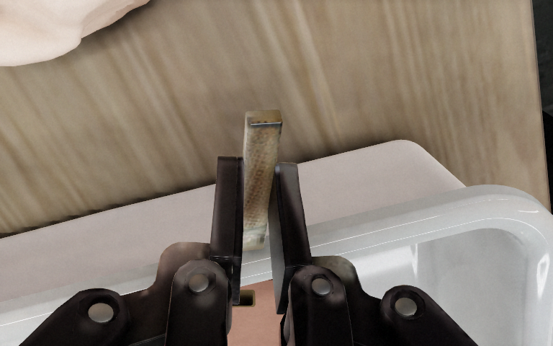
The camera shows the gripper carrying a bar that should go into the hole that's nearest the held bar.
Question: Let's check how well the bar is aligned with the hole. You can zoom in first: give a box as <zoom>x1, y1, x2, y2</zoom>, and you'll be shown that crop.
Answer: <zoom>100, 86, 360, 346</zoom>
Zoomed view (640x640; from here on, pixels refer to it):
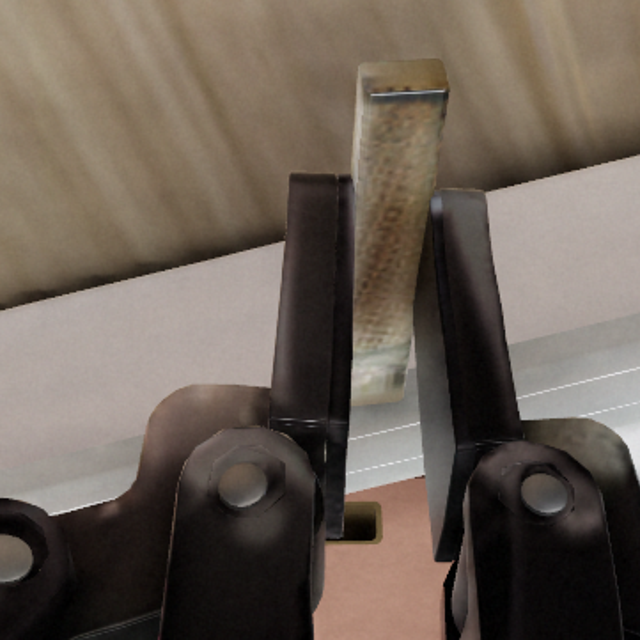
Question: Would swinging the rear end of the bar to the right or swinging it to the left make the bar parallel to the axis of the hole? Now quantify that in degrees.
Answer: 0 deg
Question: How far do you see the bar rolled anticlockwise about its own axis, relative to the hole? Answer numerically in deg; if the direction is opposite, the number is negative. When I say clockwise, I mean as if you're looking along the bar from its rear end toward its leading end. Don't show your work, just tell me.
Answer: 7
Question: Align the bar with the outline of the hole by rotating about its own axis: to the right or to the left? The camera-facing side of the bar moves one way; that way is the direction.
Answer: left
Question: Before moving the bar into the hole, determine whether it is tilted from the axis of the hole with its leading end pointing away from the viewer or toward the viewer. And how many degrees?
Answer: toward, 1 deg
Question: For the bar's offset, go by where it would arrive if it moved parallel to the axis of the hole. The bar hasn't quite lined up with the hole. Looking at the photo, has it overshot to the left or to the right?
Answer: It has overshot to the right.
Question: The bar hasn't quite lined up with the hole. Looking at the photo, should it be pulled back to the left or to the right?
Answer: It should be pulled back to the left.
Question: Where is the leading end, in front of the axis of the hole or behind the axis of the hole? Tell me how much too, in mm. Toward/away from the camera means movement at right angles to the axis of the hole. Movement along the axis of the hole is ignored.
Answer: in front, 9.0 mm
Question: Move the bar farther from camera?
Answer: Yes
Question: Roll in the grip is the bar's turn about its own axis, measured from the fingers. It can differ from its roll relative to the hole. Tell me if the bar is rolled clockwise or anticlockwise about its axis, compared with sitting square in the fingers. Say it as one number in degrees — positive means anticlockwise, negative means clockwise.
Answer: 9
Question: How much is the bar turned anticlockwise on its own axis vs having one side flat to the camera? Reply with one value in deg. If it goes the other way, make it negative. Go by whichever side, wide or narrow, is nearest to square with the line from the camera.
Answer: 14
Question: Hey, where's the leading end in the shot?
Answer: [369, 390]
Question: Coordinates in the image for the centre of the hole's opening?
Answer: [345, 522]
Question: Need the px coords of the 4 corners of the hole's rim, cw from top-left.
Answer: [314, 505], [375, 504], [376, 540], [314, 541]
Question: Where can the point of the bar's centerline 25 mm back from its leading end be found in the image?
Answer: [381, 282]
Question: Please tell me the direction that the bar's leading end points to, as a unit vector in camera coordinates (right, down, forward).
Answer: [-0.10, 0.65, 0.75]
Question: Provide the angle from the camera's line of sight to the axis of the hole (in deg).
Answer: 25 deg
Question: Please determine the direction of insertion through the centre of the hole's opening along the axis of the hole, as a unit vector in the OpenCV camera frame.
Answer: [-0.10, 0.64, 0.76]
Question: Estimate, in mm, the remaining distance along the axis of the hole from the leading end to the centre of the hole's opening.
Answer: 61.2 mm
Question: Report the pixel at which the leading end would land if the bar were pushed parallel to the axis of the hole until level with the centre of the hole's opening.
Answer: [348, 569]
